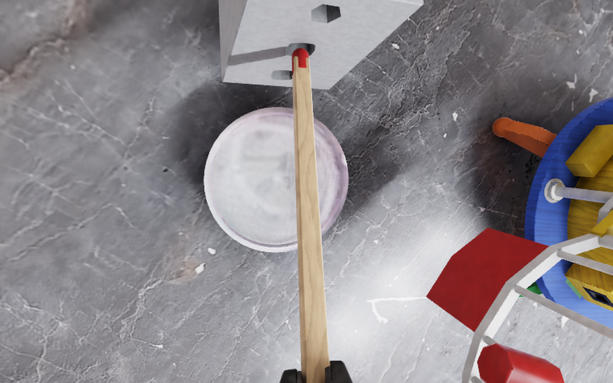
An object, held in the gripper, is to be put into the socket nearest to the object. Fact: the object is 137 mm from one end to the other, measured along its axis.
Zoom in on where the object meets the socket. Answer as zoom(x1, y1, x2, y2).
zoom(250, 30, 350, 130)
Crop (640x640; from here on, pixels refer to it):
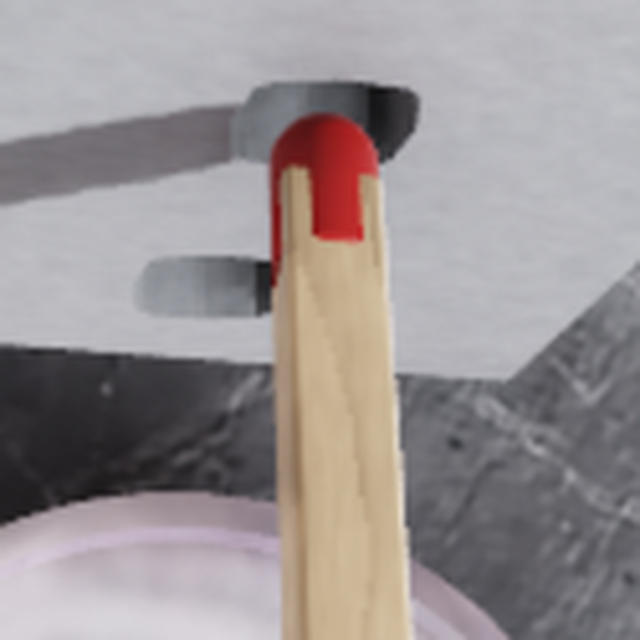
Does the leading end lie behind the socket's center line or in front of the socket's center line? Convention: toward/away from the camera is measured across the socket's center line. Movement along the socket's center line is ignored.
In front
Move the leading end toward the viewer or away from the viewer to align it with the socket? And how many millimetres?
Away, 1.9 mm
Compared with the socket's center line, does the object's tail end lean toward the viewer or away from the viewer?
Toward
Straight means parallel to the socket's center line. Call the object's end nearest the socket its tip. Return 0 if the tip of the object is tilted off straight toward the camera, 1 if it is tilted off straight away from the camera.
1
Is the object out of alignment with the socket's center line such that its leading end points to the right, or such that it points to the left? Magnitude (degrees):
0°
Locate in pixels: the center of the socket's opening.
(324, 126)
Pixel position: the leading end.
(321, 134)
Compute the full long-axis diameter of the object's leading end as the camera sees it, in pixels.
88 px
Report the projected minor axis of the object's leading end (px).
74 px
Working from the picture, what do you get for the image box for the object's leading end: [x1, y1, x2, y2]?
[277, 96, 365, 170]
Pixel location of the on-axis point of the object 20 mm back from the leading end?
(332, 352)
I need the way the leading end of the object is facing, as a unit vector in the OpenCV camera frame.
[-0.04, -0.87, 0.50]
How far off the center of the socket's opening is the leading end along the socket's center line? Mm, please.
1.5 mm
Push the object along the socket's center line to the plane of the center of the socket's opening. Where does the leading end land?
(320, 112)
